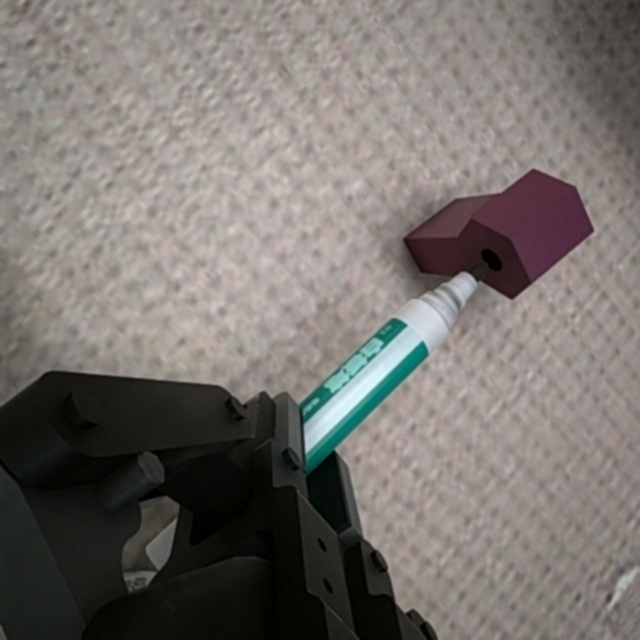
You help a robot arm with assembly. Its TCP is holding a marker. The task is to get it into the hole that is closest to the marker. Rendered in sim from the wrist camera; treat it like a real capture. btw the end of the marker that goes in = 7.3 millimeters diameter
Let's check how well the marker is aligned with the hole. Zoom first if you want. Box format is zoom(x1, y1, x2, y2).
zoom(430, 210, 530, 310)
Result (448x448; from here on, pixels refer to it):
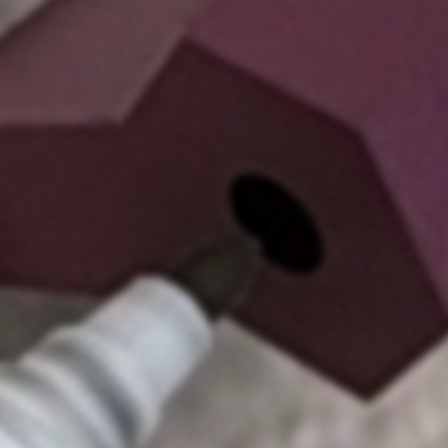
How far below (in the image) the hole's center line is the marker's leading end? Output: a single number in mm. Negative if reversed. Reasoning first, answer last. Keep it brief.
Leading end at x=250, y=240, hole at x=275, y=224
Gap along the axis ≈ 2.7 mm
Pushed straight in, it lands at x=276, y=219
Its miss has a component of 3.0 px up in the image
Scale that way ≈ 14.29 px/mm
Offset = 3.0 / 14.29 = 0.2 mm
Answer: -0.2
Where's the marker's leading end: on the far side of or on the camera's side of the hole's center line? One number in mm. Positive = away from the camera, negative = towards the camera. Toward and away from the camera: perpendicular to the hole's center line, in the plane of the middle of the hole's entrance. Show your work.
Leading end at x=250, y=240, hole at x=275, y=224
Gap along the axis ≈ 2.7 mm
Pushed straight in, it lands at x=276, y=219
Its miss has a component of 3.9 px towards the camera
Scale that way ≈ 7.46 px/mm
Offset = 3.9 / 7.46 = 0.5 mm
Answer: -0.5
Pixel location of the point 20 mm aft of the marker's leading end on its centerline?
x=60, y=423
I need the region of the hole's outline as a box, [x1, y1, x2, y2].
[229, 173, 323, 274]
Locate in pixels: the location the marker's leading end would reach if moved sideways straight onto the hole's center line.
x=249, y=245
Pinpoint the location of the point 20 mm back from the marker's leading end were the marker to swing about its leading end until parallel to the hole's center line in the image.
x=45, y=406
